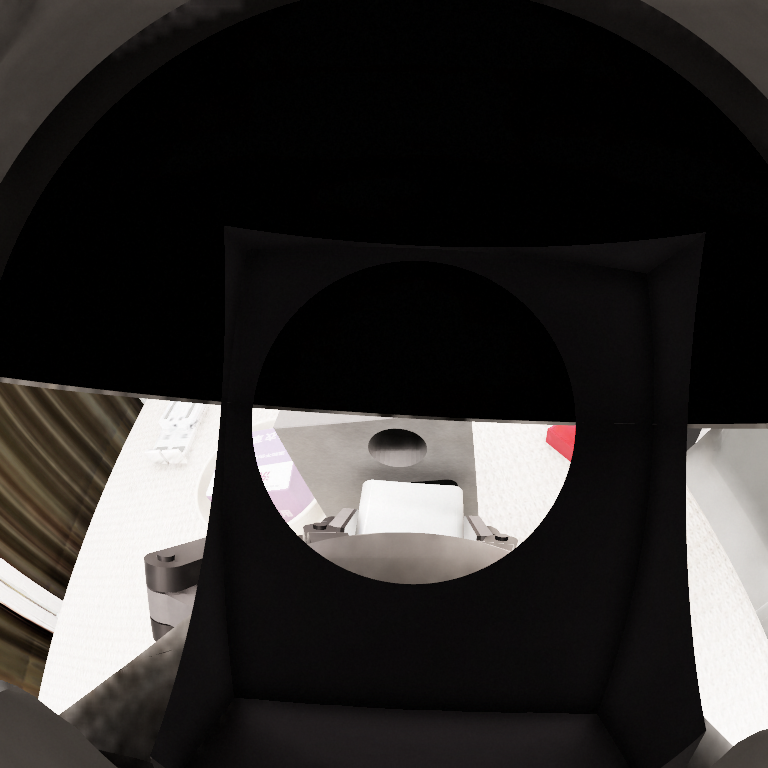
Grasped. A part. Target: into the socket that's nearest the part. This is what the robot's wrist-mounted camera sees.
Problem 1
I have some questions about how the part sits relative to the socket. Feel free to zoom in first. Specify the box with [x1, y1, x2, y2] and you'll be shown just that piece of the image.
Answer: [310, 390, 490, 570]
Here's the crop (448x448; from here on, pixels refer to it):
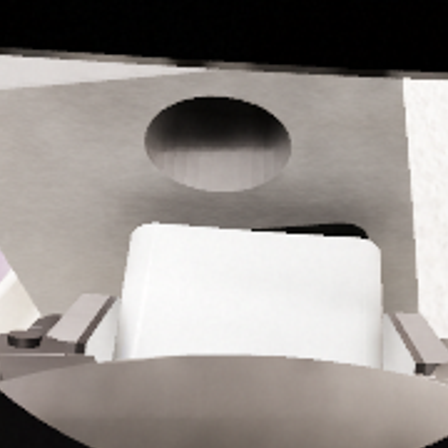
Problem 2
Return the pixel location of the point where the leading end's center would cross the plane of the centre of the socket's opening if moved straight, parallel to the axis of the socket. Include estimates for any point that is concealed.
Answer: [254, 240]
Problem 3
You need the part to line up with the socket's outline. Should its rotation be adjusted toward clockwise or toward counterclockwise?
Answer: It should be adjusted toward counterclockwise.
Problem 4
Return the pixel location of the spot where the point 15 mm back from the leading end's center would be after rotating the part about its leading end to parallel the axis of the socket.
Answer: [250, 329]
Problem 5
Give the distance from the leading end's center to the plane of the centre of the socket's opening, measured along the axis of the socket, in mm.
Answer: 6 mm
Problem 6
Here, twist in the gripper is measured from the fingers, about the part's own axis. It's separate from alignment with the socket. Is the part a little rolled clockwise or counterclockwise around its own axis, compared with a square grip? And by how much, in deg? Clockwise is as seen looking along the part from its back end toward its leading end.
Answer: clockwise, 1°
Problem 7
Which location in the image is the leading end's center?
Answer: [253, 265]
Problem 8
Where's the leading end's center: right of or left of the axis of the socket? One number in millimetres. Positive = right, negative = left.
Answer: 0
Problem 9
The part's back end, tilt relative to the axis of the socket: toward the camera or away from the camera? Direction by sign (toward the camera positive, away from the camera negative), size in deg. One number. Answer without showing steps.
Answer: -1
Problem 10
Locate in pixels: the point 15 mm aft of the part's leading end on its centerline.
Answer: [249, 330]
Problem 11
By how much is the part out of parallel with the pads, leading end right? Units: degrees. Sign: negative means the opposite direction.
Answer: 0
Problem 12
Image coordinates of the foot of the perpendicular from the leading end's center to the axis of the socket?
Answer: [252, 290]
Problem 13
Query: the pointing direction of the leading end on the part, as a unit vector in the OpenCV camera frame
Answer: [0.10, -0.66, 0.75]
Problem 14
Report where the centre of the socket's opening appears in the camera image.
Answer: [253, 266]
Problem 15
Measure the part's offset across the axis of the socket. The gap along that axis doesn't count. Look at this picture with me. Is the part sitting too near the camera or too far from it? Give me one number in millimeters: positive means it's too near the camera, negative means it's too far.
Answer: +10 mm
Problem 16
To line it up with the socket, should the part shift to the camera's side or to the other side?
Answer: the other side
